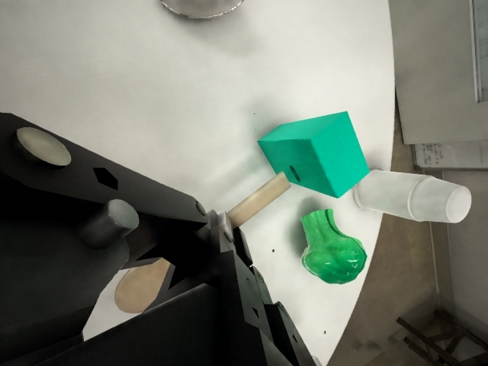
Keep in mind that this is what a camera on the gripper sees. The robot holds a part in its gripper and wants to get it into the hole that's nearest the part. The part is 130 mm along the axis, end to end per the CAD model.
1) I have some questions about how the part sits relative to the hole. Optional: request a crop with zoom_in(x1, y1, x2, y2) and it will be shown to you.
zoom_in(220, 140, 320, 240)
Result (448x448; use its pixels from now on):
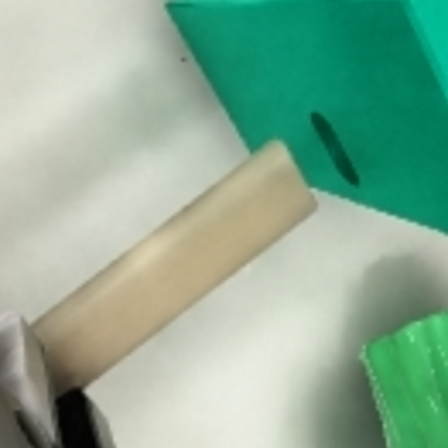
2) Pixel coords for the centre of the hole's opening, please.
[335, 149]
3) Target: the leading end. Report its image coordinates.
[298, 172]
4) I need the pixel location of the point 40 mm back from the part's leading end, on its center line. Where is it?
[95, 330]
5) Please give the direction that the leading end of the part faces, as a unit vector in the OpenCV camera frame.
[0.79, -0.59, 0.15]
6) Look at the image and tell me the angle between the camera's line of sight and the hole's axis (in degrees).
68 degrees
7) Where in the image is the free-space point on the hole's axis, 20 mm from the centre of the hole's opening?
[236, 226]
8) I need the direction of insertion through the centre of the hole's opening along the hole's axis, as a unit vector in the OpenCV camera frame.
[0.79, -0.59, 0.14]
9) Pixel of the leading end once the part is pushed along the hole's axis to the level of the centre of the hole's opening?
[331, 147]
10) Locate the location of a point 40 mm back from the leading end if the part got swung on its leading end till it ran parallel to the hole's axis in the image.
[95, 331]
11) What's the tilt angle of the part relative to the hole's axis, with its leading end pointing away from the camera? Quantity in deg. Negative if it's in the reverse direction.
0
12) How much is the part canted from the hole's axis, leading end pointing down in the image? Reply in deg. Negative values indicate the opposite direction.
0
